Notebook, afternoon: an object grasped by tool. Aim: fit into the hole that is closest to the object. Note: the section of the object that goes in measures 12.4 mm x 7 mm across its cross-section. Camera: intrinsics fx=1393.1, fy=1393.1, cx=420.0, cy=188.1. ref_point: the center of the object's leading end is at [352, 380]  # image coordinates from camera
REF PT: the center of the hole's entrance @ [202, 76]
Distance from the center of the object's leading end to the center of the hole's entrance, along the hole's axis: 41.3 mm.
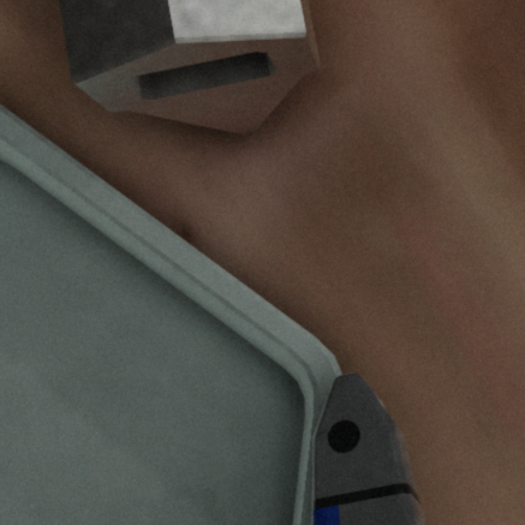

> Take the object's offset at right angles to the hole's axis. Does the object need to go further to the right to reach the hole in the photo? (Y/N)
N

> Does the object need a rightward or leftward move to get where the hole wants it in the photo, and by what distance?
Leftward, 11.5 mm

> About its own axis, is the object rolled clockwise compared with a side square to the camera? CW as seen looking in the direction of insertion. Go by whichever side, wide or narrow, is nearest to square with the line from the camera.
no

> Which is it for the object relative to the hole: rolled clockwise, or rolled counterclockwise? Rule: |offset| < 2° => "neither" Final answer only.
counterclockwise

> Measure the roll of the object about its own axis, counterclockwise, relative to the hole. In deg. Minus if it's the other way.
7

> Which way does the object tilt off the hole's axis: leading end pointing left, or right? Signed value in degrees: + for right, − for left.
5

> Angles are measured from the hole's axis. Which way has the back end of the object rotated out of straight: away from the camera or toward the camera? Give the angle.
Toward the camera, 18°

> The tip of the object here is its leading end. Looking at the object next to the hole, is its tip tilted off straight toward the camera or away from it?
Its tip is tilted off away from the camera.
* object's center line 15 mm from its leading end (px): [365, 499]
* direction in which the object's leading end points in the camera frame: [-0.13, -0.88, 0.46]
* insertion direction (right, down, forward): [-0.20, -0.97, 0.16]
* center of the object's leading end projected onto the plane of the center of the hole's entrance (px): [291, 60]
